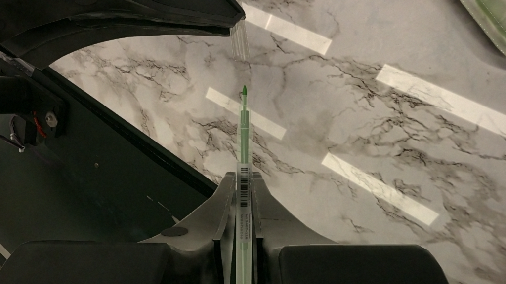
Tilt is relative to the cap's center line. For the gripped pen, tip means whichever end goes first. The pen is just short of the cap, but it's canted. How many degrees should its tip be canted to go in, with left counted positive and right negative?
+8°

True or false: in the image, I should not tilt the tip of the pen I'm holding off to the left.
False
